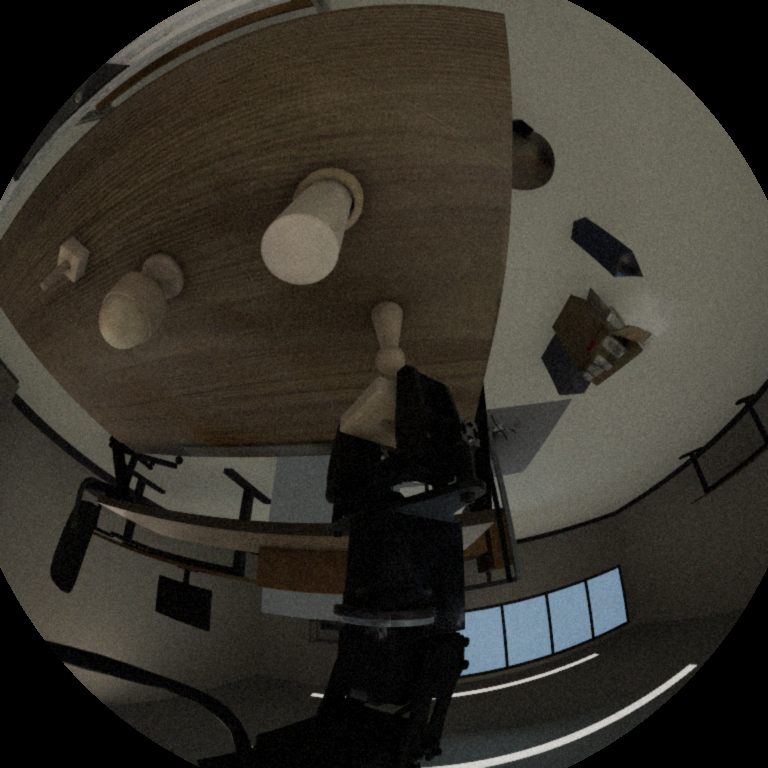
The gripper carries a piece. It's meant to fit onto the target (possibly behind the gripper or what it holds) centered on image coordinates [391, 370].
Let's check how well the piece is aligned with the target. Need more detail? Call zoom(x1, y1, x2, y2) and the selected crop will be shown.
zoom(310, 290, 480, 460)
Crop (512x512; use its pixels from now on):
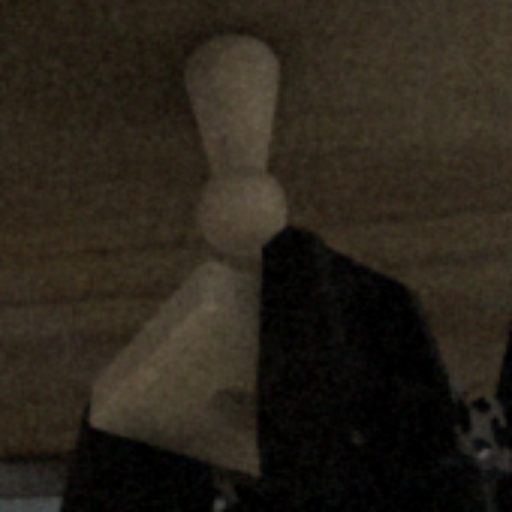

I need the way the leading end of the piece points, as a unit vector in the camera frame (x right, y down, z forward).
[0.02, -0.77, 0.63]

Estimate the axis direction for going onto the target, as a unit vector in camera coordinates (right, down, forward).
[-0.03, -0.76, 0.65]

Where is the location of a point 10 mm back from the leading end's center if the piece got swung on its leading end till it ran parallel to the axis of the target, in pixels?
[258, 409]

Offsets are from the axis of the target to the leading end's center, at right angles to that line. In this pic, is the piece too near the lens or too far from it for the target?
Too near

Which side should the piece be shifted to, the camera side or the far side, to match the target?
The far side, 7 mm.

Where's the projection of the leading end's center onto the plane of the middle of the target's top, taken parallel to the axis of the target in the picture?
[245, 220]

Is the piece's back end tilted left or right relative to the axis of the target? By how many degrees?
3° left

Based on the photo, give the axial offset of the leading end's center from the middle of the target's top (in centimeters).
3.6

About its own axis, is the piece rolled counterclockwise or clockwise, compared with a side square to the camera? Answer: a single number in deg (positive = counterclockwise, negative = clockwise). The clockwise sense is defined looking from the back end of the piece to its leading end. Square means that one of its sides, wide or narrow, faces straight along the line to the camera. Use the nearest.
-32

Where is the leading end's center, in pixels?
[255, 363]

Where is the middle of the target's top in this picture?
[244, 241]

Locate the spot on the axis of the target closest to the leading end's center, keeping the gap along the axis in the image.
[253, 383]

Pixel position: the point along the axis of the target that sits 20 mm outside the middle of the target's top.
[249, 315]

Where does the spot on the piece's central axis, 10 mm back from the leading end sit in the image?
[255, 410]

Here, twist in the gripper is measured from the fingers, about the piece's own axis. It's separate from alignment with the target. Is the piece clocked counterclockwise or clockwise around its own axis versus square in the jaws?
Counterclockwise
